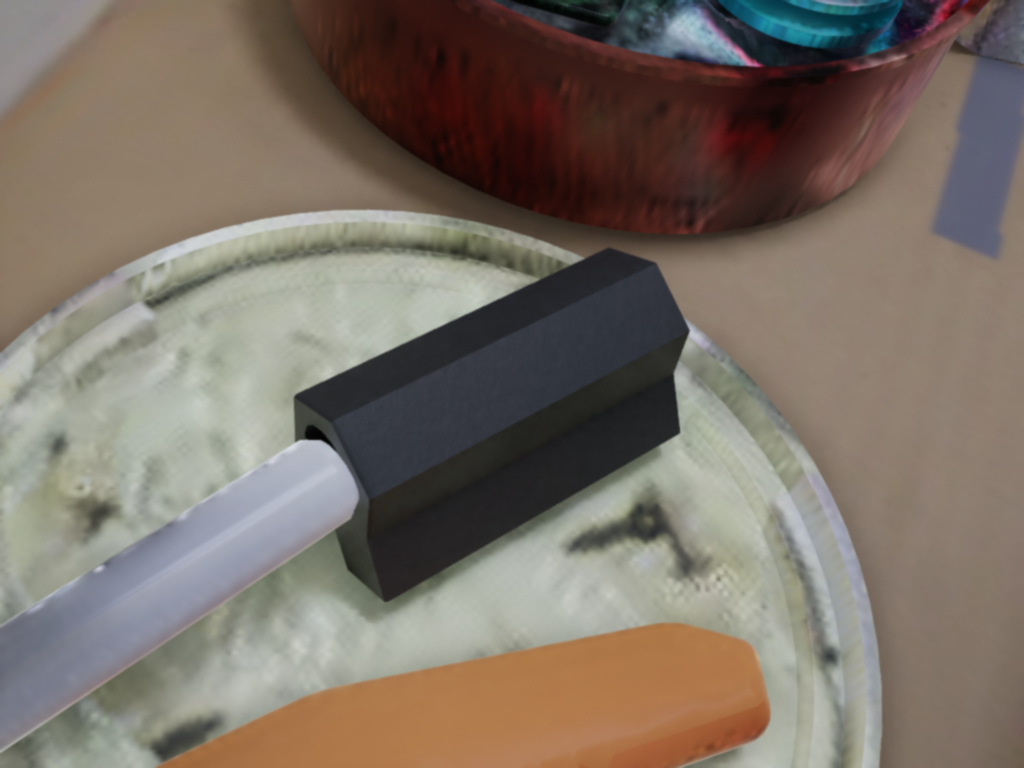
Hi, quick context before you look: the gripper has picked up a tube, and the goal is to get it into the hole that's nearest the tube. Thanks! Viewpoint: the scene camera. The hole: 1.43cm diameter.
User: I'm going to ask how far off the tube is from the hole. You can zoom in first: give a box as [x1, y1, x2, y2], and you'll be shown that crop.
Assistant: [0, 208, 560, 768]
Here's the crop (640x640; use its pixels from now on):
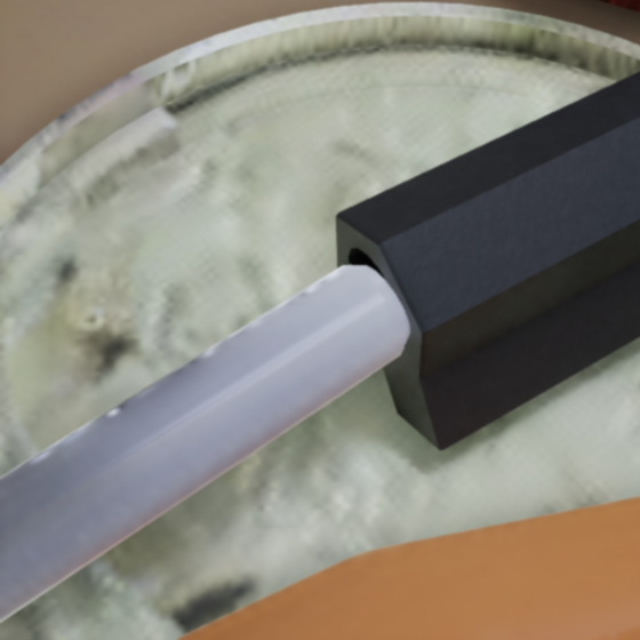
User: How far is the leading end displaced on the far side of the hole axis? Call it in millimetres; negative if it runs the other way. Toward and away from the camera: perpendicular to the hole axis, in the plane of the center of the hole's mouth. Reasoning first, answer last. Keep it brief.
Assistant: Leading end at x=384, y=301, hole at x=377, y=299
Gap along the axis ≈ 1.5 mm
Pushed straight in, it lands at x=395, y=296
Its miss has a component of 17.0 px to the near side
Scale that way ≈ 2.36 px/mm
Offset = 17.0 / 2.36 = 7.2 mm
=> -7.2
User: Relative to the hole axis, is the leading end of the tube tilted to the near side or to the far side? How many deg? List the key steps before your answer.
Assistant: If it were straight, the tube would be seen about 73° from end-on
It's seen about 72° from end-on
Its tail end leans 73 - 72 = 1° to the near side, so its leading end points to the far side
=> Far side, 1 degree
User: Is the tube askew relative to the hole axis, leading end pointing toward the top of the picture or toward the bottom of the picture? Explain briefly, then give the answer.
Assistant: Leading end at x=384, y=301
30 mm back along its center line: x=168, y=441
If it were straight, that would be at x=154, y=419
The difference has a component of 25.6 px toward the bottom of the picture
At about 8.88 px/mm, that's 25.6 / 8.88 = 2.9 mm
Its tail end leans asin(2.9 / 30) = 6° that way, so its leading end points toward the top of the picture
=> Up
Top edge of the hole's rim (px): x=351, y=248
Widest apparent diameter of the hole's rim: 112 px
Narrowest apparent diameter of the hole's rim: 32 px
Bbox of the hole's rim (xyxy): [348, 248, 407, 349]
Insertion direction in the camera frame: [0.80, -0.41, 0.44]
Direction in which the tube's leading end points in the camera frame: [0.75, -0.49, 0.45]
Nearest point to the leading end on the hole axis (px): x=367, y=304
